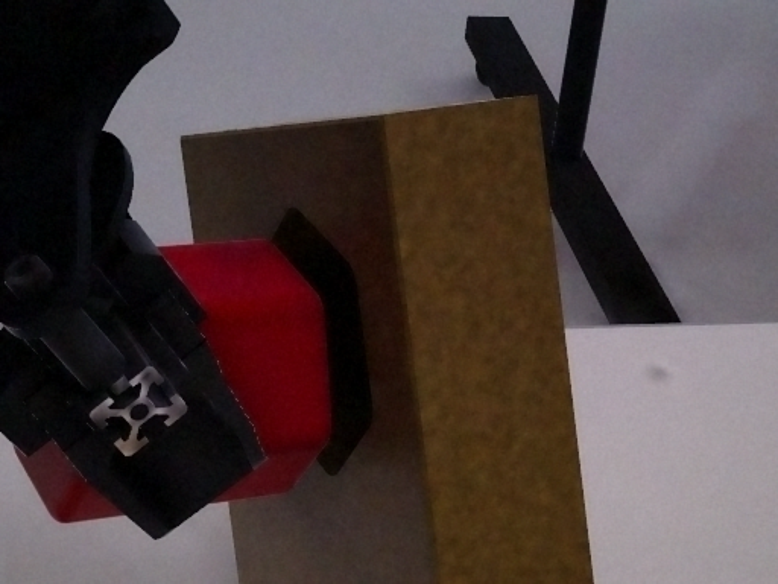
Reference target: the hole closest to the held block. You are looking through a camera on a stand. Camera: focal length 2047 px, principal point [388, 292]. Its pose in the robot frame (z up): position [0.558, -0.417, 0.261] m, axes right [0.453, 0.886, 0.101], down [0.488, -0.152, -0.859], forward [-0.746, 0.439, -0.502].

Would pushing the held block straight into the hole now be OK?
Not yet. Tilt the held block's tail end 4.1° toward the bottom of the picture and 2.2° away from the viewer, pivoting on its leading end. Move the held block 3 mm toward the top of the picture. Then push it straight in.
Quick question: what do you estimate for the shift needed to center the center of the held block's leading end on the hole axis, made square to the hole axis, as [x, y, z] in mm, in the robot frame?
[-1.0, 0.0, 3.0]
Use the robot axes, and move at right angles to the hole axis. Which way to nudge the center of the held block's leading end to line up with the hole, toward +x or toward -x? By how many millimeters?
-x, 1 mm
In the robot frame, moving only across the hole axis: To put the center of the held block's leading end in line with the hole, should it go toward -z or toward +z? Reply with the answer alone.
+z
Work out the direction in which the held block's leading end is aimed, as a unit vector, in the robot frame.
[0.01, 1.00, -0.08]
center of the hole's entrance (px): [312, 341]
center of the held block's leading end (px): [282, 364]
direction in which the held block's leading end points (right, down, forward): [0.88, -0.08, 0.47]
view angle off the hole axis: 66.3°
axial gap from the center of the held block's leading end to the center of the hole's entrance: 6 mm
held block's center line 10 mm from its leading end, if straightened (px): [228, 375]
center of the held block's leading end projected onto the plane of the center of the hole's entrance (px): [313, 359]
